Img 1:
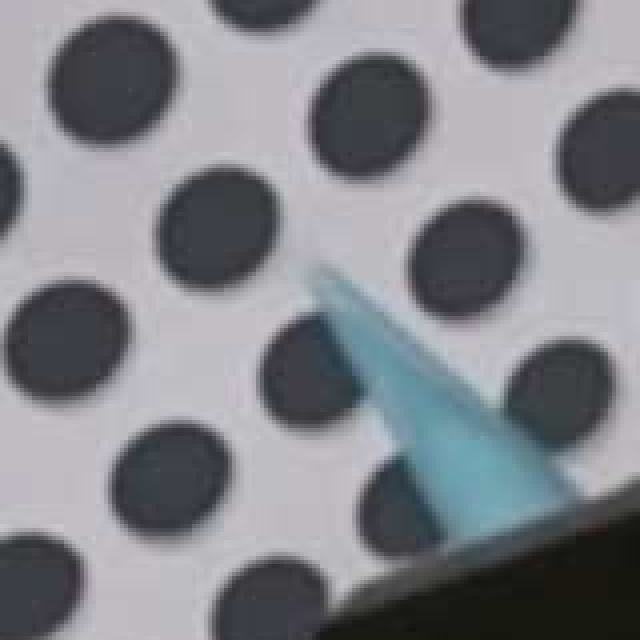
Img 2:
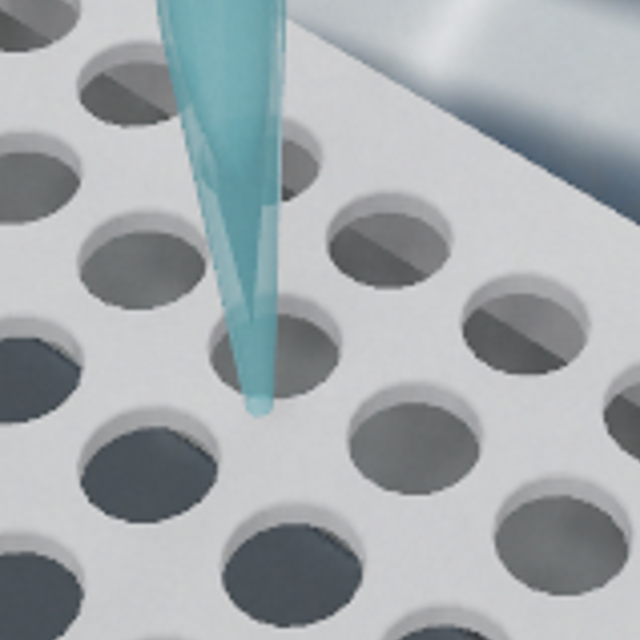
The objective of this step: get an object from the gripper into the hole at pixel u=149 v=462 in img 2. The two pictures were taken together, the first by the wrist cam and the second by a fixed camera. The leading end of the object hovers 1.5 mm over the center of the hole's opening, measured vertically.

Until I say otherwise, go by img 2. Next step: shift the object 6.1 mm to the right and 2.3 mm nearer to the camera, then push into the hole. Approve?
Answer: Not yet. That move goes the wrong way. Swing the object's tail end 3.5 degrees to the right, pivoting on its leading end. Shift the object 6.1 mm to the left and 2.3 mm nearer to the camera. Then slide it straight in.
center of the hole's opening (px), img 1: [323, 375]
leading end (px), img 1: [318, 274]
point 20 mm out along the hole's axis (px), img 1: [431, 495]
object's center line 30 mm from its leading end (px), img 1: [495, 488]
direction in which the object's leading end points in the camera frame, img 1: [-0.28, -0.38, 0.88]
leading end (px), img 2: [259, 405]
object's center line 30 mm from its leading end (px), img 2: [226, 34]
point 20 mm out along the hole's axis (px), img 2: [141, 220]
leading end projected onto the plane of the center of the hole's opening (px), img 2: [259, 422]
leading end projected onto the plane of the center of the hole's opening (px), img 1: [310, 266]
